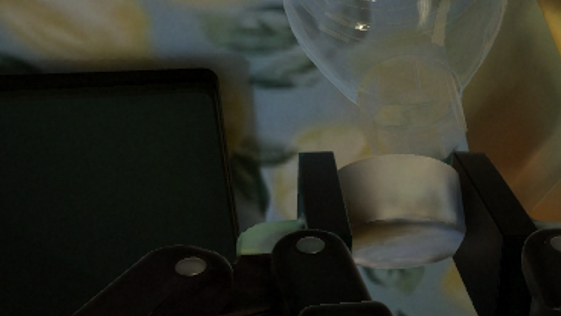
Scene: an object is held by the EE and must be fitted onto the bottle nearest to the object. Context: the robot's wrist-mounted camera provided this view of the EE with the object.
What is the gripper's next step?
Swing the object's rear end 18.6° toward the viewer, pivoting on its leading end. Move the object 6 mm to the right and 2 mm toward the viewer. Then guide it straight on.
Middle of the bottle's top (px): (413, 129)
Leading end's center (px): (391, 182)
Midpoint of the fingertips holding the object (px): (389, 193)
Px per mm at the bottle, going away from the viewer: 3.4
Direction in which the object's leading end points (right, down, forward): [-0.01, -0.85, 0.53]
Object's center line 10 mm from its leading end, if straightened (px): (395, 219)
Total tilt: 18.6°
